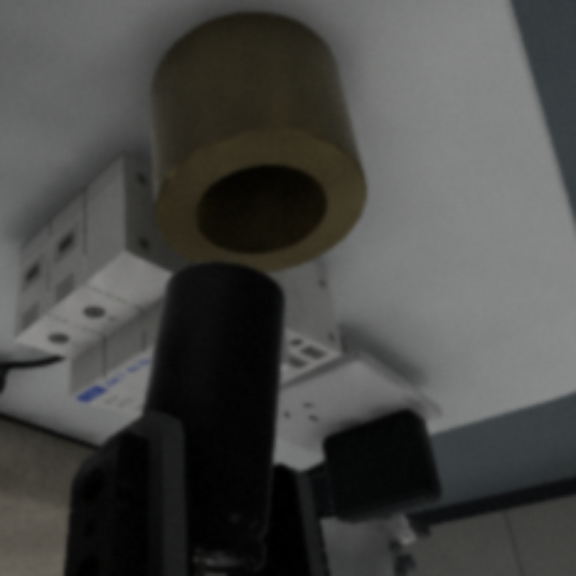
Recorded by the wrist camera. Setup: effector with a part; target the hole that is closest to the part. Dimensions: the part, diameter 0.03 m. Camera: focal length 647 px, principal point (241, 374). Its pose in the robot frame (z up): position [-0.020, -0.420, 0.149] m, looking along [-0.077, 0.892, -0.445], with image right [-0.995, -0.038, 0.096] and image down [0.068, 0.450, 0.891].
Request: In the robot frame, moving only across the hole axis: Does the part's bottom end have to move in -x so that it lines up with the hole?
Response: yes
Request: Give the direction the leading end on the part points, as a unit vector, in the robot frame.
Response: [-0.20, -0.03, -0.98]
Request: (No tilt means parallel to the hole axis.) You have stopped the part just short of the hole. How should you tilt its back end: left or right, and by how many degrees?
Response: Right, 11°
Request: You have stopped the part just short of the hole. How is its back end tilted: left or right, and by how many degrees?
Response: Left, 11°
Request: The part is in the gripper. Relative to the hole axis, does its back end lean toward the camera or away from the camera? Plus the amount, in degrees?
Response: away, 1°
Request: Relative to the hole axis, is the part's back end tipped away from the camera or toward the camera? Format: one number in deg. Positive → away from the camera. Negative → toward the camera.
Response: 1
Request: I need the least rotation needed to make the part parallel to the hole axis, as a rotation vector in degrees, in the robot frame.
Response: [2, -11, 0]
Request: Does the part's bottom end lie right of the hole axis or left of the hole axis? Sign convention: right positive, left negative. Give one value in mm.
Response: -11.2
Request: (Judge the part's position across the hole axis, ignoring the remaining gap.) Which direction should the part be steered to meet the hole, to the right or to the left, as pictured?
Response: It should be steered to the right.
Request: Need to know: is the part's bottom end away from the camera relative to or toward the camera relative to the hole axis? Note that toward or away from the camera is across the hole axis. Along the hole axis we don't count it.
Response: away
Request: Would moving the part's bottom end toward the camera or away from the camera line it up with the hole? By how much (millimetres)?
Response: toward, 4.1 mm
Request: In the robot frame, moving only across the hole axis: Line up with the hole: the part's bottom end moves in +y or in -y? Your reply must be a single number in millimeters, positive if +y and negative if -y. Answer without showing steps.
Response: -5.3
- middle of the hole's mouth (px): (261, 213)
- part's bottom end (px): (226, 294)
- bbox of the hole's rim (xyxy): [195, 164, 326, 254]
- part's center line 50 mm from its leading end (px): (199, 494)
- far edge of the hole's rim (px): (264, 253)
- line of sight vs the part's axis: 58°
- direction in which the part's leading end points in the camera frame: [0.10, -0.90, 0.42]
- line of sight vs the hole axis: 50°
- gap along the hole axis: 20.3 mm
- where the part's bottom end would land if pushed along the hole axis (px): (219, 229)
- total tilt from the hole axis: 11°
